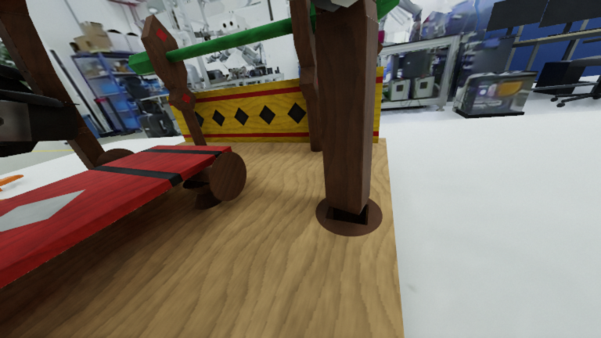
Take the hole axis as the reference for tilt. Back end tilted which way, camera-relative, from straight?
Away from the camera.
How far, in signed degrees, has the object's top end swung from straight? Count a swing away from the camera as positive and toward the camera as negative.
+2°
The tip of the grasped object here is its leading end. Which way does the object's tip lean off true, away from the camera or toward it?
Toward
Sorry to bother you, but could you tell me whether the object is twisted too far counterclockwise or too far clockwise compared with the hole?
Clockwise
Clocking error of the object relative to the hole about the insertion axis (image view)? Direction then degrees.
CW 14 deg
